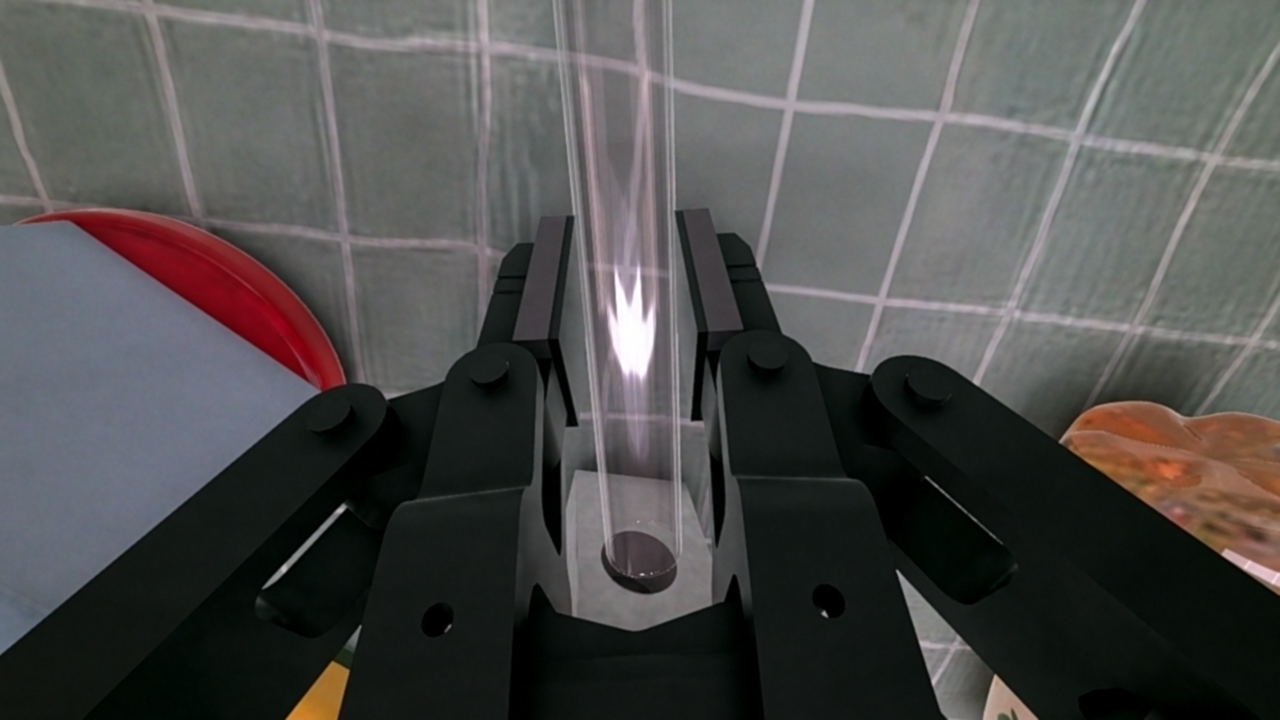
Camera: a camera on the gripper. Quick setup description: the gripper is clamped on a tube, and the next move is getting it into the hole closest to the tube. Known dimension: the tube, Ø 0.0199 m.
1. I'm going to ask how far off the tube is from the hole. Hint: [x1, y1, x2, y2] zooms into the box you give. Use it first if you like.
[500, 270, 930, 700]
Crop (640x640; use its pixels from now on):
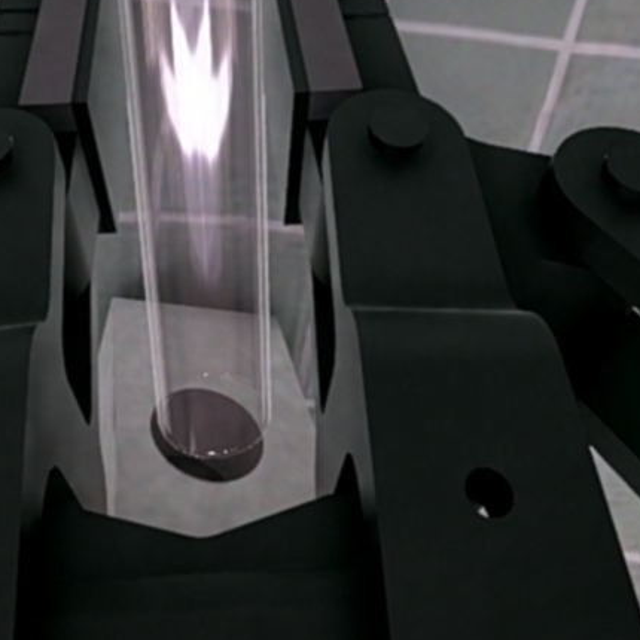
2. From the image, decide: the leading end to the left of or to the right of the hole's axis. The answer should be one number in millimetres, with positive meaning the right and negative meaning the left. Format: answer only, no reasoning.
0.2
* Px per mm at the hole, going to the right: 5.6
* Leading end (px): (214, 414)
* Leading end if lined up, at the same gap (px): (212, 415)
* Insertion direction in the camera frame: [-0.24, 0.89, 0.38]
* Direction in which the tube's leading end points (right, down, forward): [0.05, 0.93, 0.37]
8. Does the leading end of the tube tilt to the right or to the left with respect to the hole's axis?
Right
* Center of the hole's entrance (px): (207, 431)
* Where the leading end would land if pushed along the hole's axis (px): (208, 430)
